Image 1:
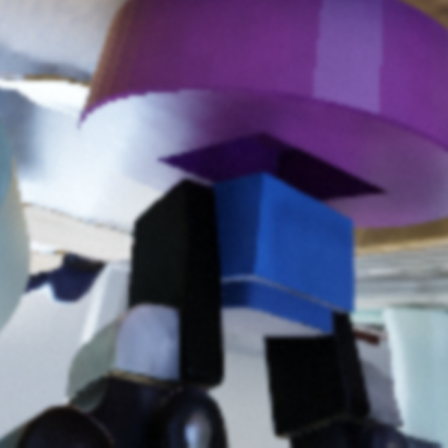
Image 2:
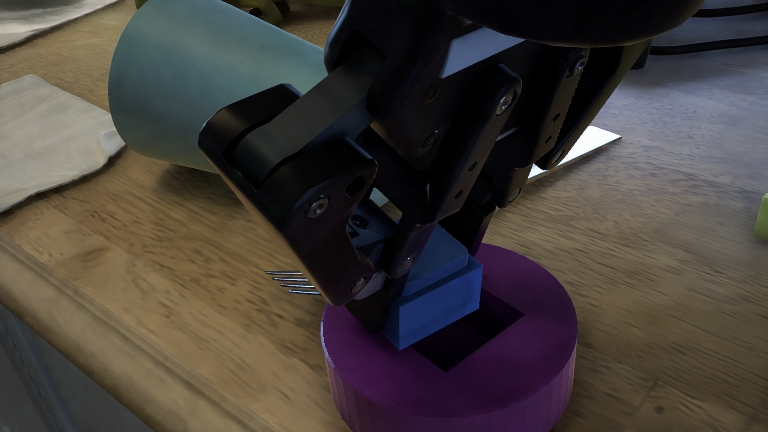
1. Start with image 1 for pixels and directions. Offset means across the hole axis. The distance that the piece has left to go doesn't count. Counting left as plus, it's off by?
1.8 mm

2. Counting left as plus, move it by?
-1.8 mm

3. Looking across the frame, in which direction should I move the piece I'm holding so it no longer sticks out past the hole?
To the right.

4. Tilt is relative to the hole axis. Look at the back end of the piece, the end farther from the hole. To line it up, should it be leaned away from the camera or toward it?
Away

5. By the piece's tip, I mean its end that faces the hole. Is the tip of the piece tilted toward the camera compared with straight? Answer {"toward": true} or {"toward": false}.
{"toward": false}

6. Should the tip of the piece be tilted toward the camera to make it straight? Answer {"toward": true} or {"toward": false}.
{"toward": true}

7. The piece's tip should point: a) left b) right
b

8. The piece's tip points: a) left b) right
a

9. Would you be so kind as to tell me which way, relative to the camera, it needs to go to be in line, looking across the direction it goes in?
Toward the camera
